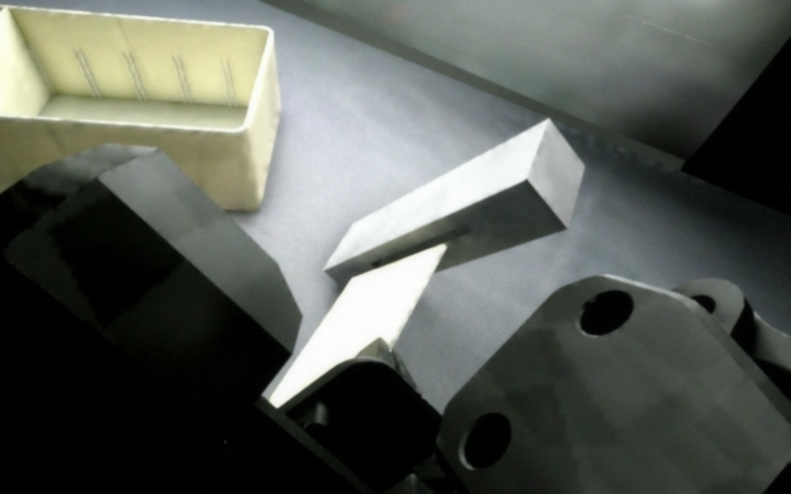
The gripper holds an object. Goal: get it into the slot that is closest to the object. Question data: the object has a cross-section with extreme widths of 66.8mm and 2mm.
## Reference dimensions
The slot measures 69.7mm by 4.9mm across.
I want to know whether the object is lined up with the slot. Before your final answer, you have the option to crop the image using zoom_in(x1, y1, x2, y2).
zoom_in(320, 150, 540, 370)
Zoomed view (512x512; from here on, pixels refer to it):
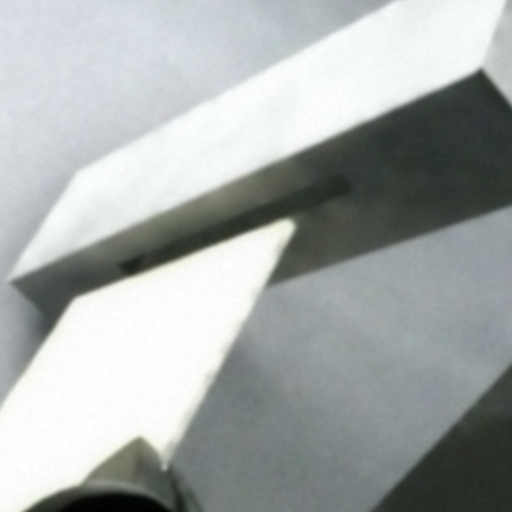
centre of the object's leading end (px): (174, 266)
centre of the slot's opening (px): (223, 231)
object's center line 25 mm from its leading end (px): (119, 355)
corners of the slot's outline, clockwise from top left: (116, 265), (339, 173), (356, 190), (131, 278)
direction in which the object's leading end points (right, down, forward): [0.42, -0.66, 0.62]
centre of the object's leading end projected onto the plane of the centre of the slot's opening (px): (196, 227)
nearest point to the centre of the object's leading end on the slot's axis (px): (203, 271)
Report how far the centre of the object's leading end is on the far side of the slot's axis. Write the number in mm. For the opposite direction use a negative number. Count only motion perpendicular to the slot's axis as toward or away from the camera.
3.1
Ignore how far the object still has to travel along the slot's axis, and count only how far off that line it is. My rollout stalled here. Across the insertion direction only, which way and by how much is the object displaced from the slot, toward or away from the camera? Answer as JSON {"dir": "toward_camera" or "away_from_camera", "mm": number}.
{"dir": "away_from_camera", "mm": 3.1}
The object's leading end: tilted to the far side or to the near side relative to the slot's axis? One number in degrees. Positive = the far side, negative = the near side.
2
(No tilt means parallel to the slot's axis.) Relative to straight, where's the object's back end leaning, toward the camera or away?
It's leaning toward the camera.
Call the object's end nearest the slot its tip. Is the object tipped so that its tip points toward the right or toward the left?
Its tip points toward the right.
